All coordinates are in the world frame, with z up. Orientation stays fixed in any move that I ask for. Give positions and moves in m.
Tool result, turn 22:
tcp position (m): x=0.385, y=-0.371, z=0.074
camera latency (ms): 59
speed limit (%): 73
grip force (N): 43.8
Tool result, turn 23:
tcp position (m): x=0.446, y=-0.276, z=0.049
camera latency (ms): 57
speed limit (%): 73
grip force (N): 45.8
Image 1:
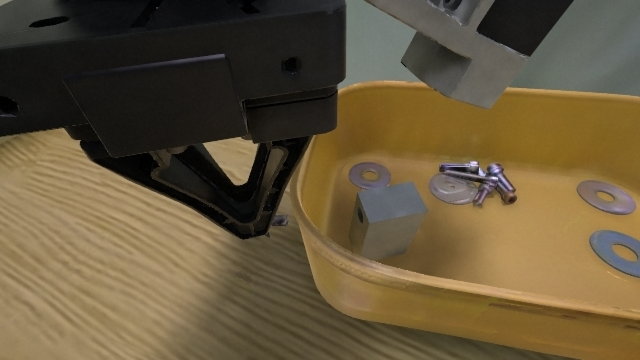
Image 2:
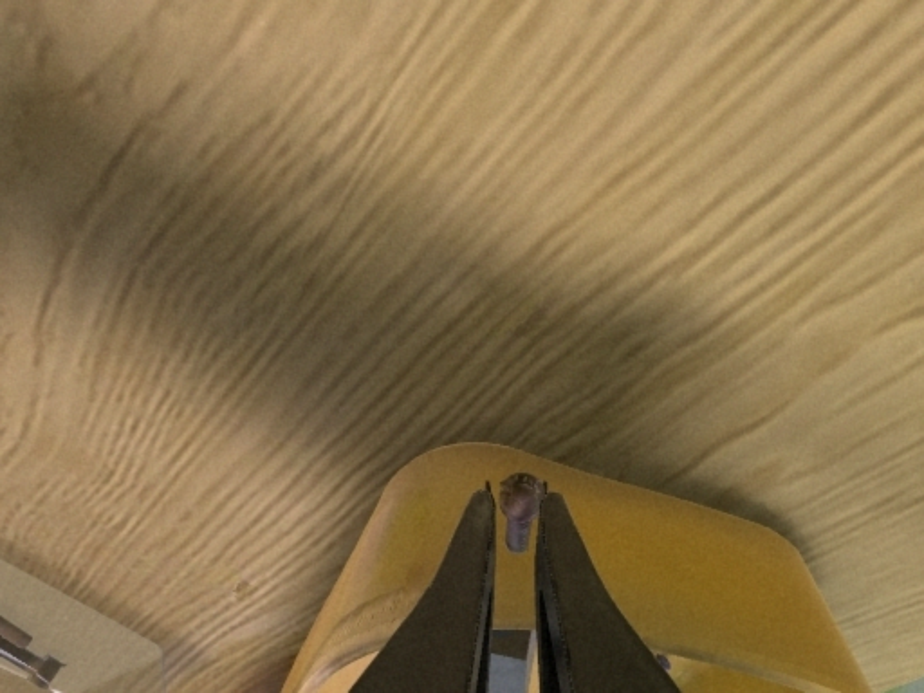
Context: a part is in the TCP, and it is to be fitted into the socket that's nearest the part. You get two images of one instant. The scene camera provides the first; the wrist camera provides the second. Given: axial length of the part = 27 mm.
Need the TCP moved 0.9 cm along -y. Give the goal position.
x=0.446, y=-0.285, z=0.049
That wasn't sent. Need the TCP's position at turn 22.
x=0.385, y=-0.371, z=0.074
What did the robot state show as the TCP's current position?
x=0.446, y=-0.276, z=0.049
